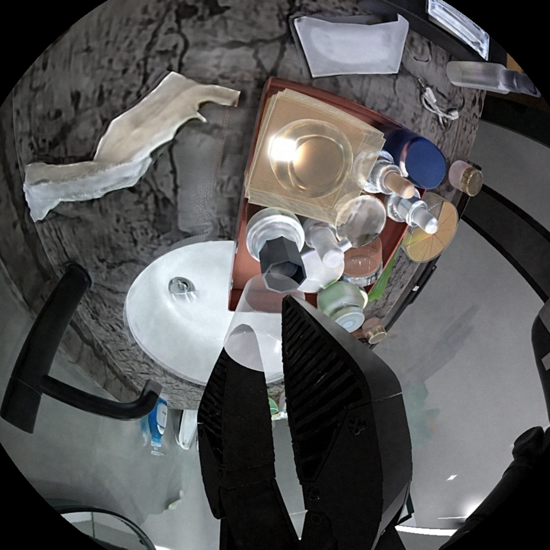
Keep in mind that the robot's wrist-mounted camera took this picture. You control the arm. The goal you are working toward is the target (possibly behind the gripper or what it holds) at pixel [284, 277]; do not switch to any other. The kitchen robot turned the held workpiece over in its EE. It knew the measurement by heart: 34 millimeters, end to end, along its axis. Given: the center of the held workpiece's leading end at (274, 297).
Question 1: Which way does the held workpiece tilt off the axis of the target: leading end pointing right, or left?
Right
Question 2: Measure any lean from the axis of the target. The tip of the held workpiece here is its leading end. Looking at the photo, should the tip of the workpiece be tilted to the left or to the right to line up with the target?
To the left.
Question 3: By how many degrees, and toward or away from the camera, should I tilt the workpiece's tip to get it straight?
6 degrees, toward the camera.
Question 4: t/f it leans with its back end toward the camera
true
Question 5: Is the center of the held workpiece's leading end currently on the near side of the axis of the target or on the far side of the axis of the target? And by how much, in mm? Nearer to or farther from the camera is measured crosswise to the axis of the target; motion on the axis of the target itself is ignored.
2.7 mm to the near side
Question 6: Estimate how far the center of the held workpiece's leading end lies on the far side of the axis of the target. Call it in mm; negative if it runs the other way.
-2.7
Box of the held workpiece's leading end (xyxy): [244, 272, 305, 318]
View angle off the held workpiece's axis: 45°
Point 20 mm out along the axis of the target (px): (291, 303)
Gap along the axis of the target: 15.9 mm
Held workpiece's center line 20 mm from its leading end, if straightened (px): (279, 329)
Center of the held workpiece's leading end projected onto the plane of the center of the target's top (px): (270, 276)
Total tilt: 17°
